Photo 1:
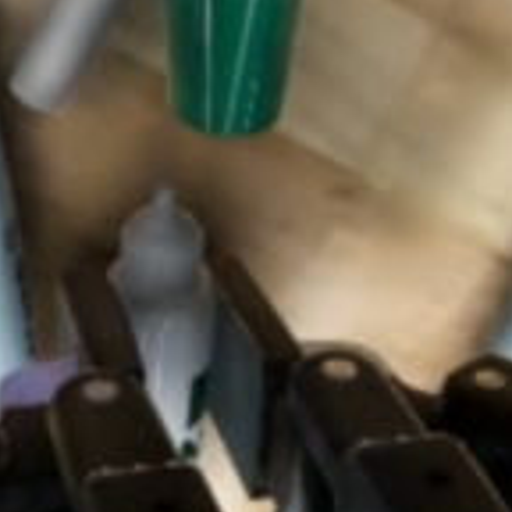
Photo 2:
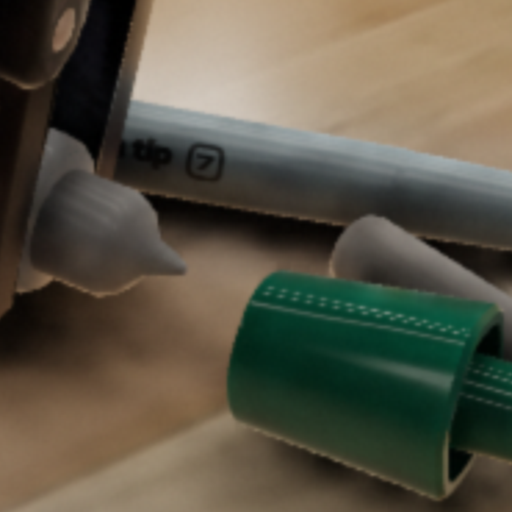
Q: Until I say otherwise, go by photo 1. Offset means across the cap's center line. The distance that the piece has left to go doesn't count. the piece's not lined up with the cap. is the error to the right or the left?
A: to the left
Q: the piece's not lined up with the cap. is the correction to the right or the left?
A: to the right
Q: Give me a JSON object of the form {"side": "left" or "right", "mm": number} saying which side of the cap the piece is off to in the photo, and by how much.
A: {"side": "left", "mm": 8}
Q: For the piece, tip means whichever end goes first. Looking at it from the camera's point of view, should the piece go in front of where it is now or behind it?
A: behind
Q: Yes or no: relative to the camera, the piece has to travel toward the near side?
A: No
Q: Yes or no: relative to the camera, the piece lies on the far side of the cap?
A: No
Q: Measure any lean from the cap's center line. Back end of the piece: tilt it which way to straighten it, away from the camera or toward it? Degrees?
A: Away from the camera, 8°
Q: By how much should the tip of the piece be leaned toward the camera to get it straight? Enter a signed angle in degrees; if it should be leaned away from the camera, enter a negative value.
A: 8°
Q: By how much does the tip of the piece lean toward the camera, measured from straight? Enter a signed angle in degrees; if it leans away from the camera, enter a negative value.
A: -8°
